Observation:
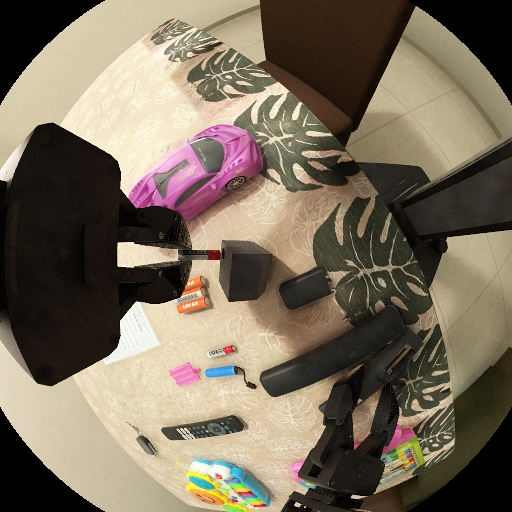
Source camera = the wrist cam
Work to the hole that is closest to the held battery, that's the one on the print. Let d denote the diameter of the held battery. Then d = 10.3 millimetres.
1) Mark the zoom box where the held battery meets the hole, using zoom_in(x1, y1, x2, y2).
zoom_in(150, 200, 250, 300)
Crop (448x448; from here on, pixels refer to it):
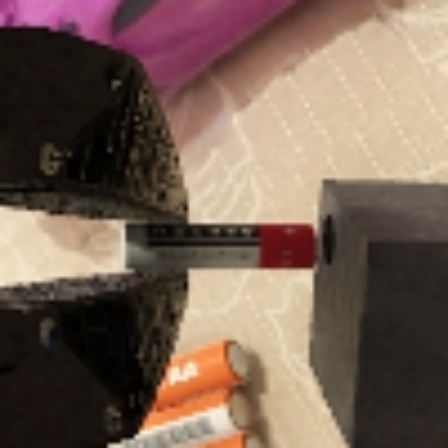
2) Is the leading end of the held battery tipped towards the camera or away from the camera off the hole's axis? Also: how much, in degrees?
Away, 1°
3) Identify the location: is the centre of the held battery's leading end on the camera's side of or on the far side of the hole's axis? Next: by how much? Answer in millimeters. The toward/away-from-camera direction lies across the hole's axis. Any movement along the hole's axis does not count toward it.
Unclear from this view: probably between 9.0 mm to the camera's side and 10.0 mm to the far side. A closer look or another angle would help.
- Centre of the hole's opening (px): (328, 239)
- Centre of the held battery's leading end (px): (317, 246)
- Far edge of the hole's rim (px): (322, 239)
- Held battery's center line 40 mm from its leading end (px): (142, 247)
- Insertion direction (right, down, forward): [0.92, 0.00, 0.38]
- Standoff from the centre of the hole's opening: 3.7 mm
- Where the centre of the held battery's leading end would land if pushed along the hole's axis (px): (332, 246)
